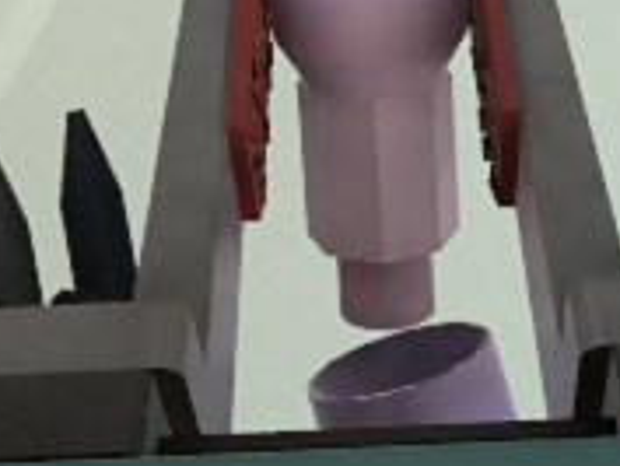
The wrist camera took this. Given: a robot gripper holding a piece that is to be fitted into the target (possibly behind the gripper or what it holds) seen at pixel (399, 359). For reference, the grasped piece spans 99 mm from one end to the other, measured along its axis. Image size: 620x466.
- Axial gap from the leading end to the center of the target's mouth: 6 mm
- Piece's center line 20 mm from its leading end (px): (379, 168)

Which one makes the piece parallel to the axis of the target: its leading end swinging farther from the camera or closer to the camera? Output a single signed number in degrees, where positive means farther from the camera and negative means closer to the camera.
-13

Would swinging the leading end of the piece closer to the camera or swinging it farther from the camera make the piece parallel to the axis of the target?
Closer
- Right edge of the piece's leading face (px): (434, 303)

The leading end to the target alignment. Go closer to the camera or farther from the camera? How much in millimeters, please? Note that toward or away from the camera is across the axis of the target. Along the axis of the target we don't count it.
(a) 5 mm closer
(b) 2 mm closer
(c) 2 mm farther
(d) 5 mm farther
a
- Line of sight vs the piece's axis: 64°
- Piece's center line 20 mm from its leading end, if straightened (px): (345, 166)
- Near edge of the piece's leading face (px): (392, 330)
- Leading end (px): (387, 308)
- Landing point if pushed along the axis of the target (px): (399, 348)
